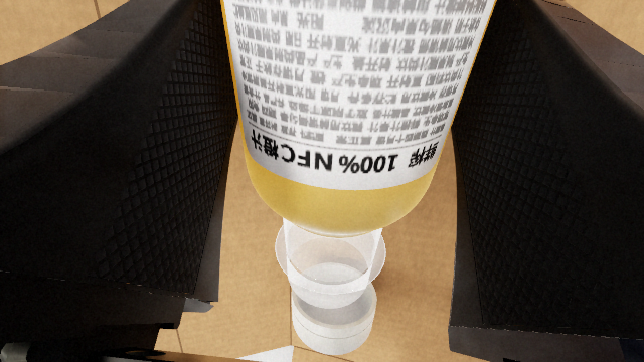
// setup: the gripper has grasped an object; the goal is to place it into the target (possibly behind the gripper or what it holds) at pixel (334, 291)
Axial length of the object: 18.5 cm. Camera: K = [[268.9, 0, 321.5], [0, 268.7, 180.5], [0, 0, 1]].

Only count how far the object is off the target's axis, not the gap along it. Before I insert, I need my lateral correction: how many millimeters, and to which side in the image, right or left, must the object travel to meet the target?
3 mm, right
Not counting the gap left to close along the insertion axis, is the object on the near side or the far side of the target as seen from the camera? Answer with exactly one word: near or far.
near
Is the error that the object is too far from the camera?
No
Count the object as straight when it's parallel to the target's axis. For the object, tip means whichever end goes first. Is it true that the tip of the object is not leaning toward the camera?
Yes
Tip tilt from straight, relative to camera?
14° away from the camera.
